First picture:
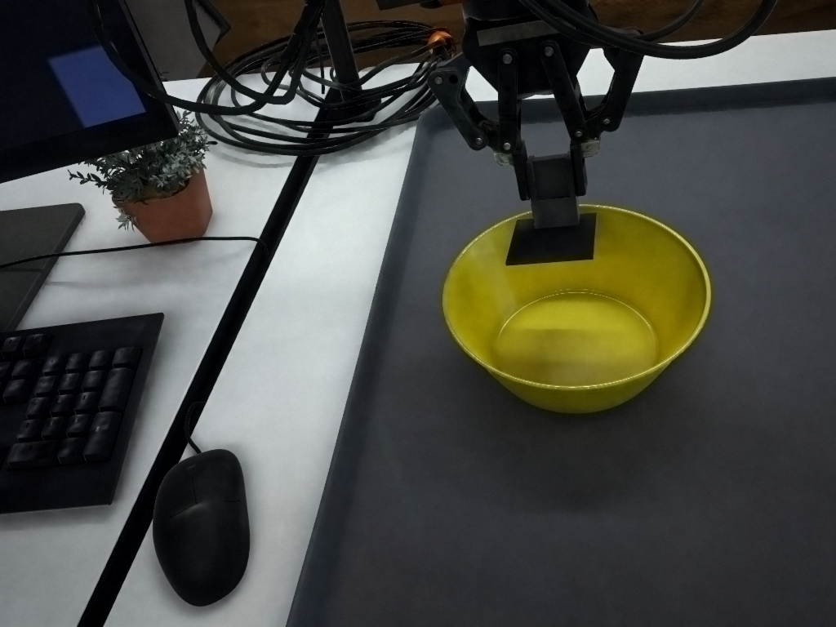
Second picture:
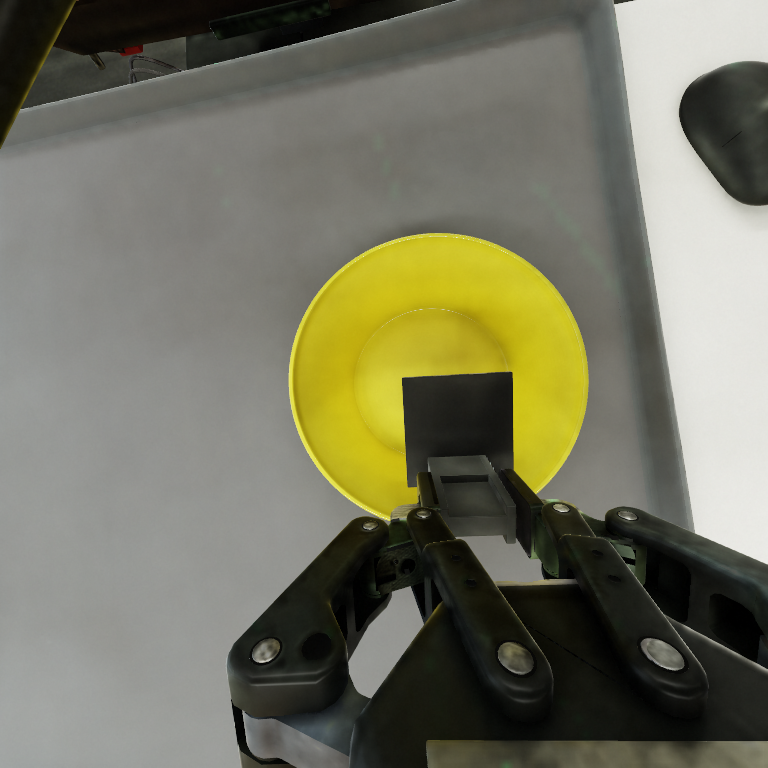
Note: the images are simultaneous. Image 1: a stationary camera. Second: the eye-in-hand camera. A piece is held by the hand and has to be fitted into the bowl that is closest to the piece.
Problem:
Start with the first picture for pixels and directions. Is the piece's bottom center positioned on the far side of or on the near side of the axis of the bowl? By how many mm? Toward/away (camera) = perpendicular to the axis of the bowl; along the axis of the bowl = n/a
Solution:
30.8 mm to the far side

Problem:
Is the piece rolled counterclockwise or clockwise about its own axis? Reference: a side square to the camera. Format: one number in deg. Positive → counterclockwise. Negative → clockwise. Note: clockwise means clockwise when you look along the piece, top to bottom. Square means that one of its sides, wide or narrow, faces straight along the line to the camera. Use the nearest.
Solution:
-8.5

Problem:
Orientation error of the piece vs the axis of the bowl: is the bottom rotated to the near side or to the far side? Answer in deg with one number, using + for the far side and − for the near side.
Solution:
-16.7

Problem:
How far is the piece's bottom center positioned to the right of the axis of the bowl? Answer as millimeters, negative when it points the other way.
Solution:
-10.8

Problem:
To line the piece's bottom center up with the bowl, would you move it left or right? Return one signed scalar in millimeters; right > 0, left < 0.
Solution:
+10.8
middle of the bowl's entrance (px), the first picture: (571, 285)
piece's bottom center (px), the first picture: (553, 243)
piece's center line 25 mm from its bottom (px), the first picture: (548, 210)
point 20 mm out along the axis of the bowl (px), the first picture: (570, 263)
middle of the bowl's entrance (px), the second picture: (429, 377)
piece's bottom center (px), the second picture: (457, 428)
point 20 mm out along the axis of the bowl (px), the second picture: (429, 374)
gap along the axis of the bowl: 11.8 mm
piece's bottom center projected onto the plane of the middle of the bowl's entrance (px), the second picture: (455, 426)
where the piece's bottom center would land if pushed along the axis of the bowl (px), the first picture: (554, 256)

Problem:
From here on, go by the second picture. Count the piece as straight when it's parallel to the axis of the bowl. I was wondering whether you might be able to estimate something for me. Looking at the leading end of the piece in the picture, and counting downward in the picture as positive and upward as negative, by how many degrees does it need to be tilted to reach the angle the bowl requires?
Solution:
+16.0°
